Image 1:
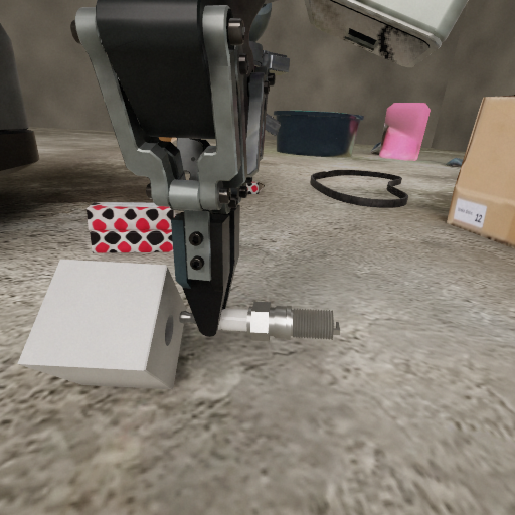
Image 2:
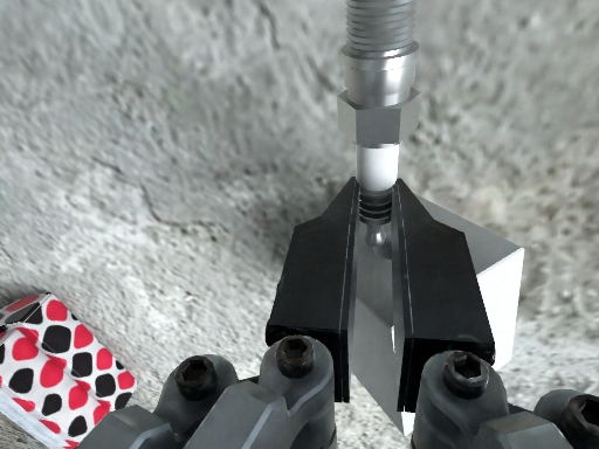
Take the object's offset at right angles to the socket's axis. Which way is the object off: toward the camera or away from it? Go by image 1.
Away from the camera, 3 mm.
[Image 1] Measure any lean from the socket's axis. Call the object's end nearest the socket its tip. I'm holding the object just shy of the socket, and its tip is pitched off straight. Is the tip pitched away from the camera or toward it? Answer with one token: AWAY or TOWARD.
AWAY
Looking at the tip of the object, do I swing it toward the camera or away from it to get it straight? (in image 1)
Toward
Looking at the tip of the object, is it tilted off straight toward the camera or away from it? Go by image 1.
Away
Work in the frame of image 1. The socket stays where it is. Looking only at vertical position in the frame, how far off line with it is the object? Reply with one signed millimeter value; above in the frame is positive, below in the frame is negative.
+6 mm
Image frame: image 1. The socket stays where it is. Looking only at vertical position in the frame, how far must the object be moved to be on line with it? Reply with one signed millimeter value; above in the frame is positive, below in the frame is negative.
-6 mm
